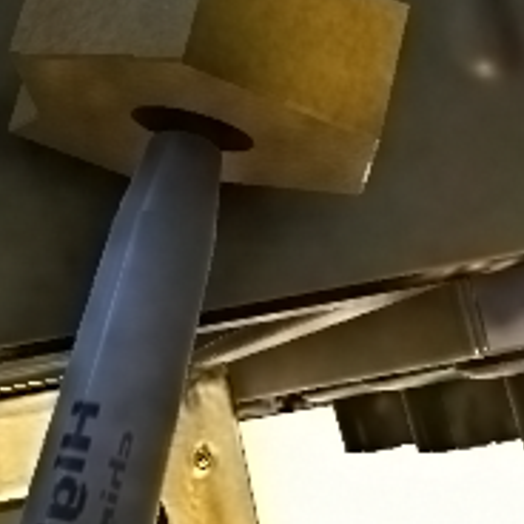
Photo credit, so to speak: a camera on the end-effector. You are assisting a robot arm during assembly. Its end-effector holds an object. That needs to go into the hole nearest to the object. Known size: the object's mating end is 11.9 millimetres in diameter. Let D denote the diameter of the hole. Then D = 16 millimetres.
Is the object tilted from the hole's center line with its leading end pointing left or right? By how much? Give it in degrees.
0 deg
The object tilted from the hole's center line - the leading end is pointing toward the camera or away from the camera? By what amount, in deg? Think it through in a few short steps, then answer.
If it were straight, the object would be seen about 76° from end-on
It's seen about 63° from end-on
Its back end leans 76 - 63 = 13° toward the camera, so its leading end points away from the camera
Final answer: 13 deg away
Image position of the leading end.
(186, 148)
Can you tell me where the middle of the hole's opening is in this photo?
(191, 129)
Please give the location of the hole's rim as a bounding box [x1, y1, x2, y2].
[130, 105, 253, 152]
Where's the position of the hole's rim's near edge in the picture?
(196, 112)
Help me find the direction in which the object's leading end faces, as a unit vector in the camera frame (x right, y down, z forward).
[0.28, -0.83, 0.48]
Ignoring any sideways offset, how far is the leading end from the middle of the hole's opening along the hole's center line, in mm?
3.2 mm
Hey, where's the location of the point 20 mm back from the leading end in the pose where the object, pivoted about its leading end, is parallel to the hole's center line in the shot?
(144, 304)
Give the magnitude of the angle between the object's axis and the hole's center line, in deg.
12
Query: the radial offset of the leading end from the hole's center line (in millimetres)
2.4
